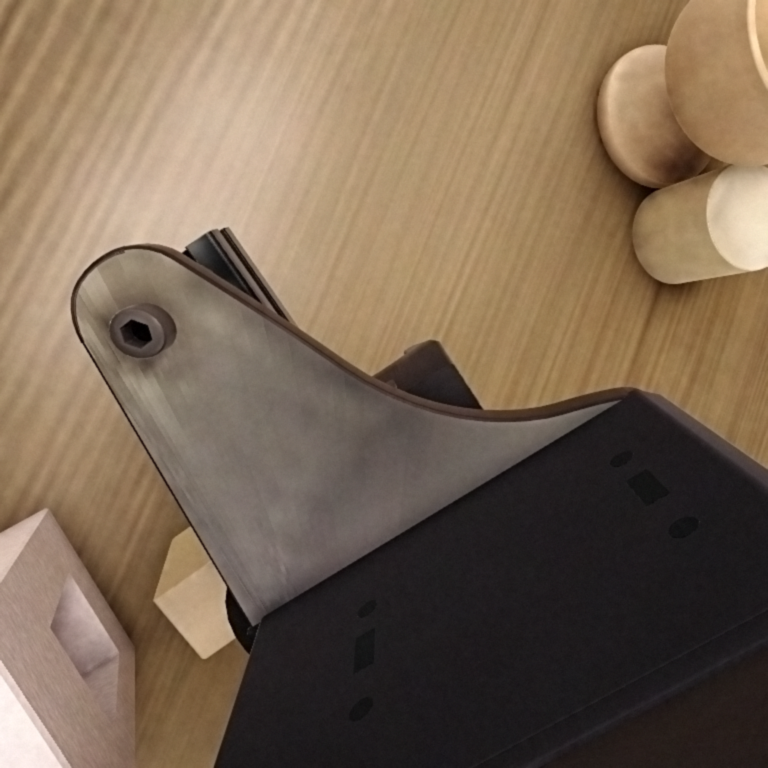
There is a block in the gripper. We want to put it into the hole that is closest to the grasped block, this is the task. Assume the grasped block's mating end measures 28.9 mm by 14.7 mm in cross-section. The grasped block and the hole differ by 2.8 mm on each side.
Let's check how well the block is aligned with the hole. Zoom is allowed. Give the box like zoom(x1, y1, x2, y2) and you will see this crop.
zoom(0, 398, 370, 768)
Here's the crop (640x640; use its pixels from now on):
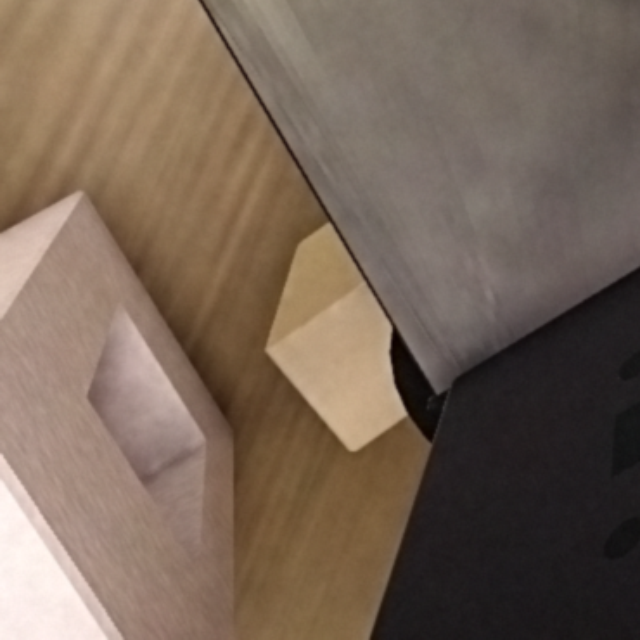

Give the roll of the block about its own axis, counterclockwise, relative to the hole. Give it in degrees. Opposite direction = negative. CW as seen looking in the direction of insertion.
3

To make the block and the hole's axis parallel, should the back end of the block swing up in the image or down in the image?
Down

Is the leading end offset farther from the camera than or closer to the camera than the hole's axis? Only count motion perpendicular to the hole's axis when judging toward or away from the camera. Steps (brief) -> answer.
Leading end at (321, 341), hole at (154, 421)
Gap along the axis ≈ 18.3 mm
Pushed straight in, it lands at (168, 435)
Its miss has a component of 5.4 px farther from the camera
Scale that way ≈ 2.12 px/mm
Offset = 5.4 / 2.12 = 2.5 mm
Final answer: Farther

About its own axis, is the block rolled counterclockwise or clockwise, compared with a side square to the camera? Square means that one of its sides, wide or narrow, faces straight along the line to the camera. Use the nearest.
Counterclockwise

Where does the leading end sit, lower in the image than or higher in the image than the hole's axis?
Lower

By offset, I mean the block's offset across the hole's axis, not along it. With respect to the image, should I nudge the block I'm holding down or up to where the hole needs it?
up

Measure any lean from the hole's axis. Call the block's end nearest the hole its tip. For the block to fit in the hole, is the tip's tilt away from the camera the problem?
Yes

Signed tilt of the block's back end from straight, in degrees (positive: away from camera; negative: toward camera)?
-15°
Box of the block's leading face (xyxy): [262, 243, 369, 457]
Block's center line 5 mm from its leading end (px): (358, 315)
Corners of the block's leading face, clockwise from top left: (297, 243), (369, 331), (350, 457), (262, 353)
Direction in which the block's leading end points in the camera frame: [-0.82, 0.57, -0.04]
